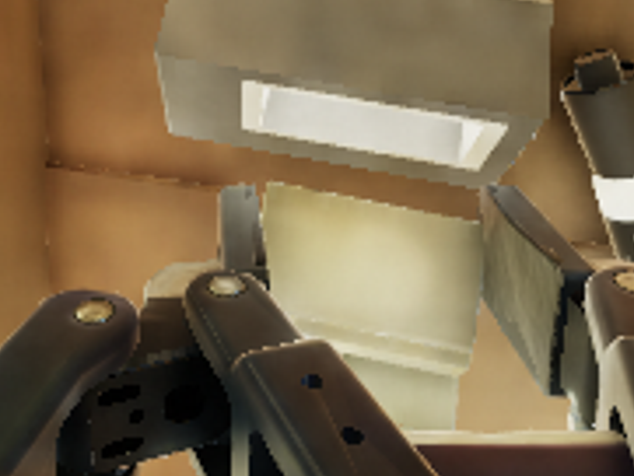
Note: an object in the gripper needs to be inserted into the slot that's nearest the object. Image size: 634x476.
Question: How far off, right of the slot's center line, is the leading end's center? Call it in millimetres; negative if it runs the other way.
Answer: 3.4
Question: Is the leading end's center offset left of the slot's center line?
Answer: No
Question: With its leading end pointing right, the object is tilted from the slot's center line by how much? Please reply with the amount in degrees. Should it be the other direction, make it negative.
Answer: 1
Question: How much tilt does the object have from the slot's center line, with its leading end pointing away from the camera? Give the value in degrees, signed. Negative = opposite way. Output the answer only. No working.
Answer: 1
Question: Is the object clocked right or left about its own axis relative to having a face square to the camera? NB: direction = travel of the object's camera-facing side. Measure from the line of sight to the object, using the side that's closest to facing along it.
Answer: Right
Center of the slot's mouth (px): [365, 127]
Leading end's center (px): [370, 215]
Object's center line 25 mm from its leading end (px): [353, 340]
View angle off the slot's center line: 66 degrees
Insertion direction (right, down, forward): [0.19, -0.87, 0.45]
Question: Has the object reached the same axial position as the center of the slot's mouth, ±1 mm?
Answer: No
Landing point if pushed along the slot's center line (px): [380, 133]
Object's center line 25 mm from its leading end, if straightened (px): [355, 341]
